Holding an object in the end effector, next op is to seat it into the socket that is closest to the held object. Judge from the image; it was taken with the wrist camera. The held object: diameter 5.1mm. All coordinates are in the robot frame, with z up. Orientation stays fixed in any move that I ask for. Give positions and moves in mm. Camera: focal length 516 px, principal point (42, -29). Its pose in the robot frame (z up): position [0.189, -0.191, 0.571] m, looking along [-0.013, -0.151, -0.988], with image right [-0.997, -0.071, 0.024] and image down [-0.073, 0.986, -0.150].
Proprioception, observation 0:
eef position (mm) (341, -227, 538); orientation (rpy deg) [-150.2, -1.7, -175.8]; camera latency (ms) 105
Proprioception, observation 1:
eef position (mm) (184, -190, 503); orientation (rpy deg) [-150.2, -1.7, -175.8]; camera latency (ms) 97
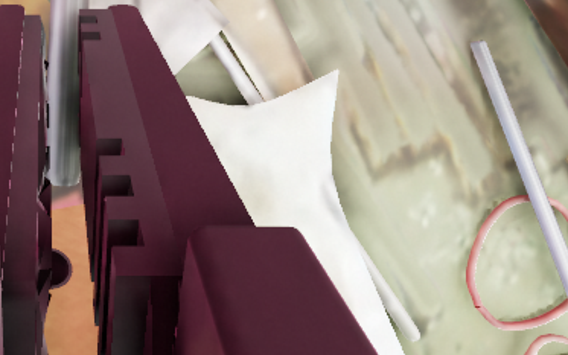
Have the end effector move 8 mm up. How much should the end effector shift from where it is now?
(0, 0, 8)
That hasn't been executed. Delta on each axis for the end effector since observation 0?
(-157, 37, -35)
